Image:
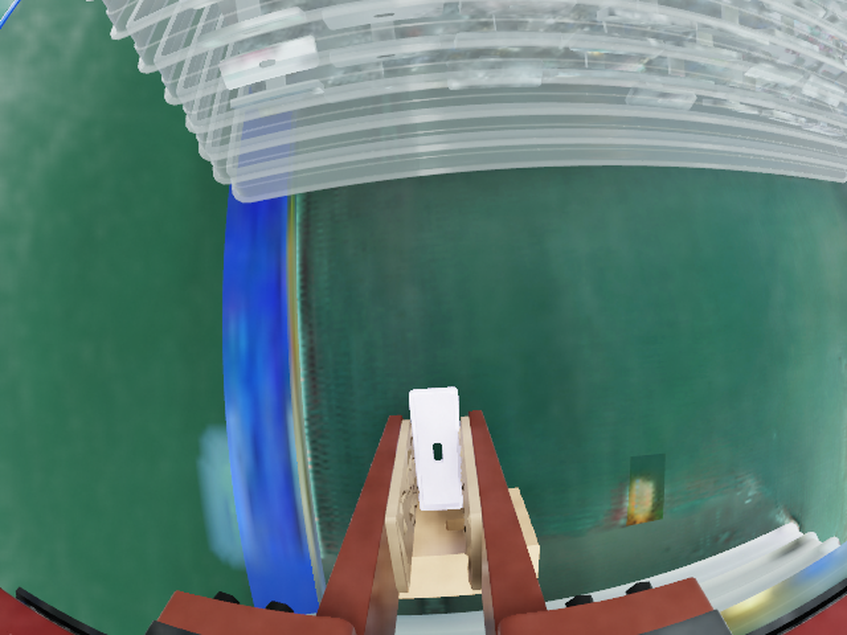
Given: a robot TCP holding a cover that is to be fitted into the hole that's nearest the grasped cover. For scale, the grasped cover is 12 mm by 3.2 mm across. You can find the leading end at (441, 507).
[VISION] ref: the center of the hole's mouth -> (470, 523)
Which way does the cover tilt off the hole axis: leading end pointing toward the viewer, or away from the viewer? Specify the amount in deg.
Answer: Away, 2.9°
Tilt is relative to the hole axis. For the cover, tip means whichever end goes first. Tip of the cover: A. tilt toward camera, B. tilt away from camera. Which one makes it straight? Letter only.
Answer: A
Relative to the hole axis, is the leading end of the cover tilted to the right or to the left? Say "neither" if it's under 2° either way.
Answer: neither
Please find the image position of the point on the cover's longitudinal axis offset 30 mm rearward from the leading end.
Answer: (434, 412)
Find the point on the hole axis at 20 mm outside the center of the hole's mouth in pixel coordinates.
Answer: (467, 464)
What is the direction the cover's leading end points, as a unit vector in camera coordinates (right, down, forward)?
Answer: [0.08, 0.98, 0.19]
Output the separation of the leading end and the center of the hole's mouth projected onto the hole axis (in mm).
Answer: 7.0 mm
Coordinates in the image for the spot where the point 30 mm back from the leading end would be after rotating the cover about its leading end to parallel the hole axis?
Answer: (433, 409)
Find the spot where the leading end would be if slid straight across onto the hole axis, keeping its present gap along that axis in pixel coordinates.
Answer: (469, 504)
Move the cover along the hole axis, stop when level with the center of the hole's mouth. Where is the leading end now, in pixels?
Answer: (443, 526)
